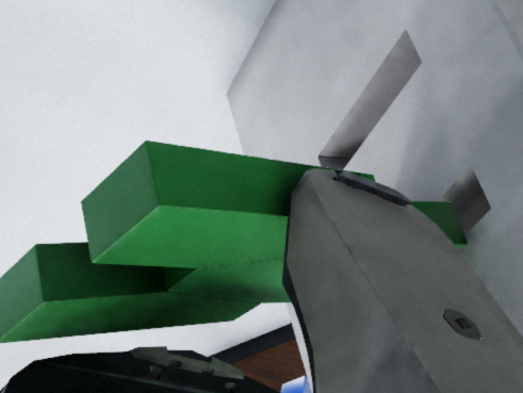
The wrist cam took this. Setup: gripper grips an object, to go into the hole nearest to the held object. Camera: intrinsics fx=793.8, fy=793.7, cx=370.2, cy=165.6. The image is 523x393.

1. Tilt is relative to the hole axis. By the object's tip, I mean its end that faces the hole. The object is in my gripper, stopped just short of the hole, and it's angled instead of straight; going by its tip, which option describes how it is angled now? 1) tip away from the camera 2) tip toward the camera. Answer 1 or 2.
1
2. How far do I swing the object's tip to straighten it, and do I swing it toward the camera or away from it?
13°, toward the camera
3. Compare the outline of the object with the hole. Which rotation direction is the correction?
Counterclockwise
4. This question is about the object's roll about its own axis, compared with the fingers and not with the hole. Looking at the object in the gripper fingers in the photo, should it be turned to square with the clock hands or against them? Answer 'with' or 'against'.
against
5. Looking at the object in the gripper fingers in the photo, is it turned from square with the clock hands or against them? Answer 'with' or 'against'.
with
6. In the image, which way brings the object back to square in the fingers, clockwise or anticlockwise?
anticlockwise
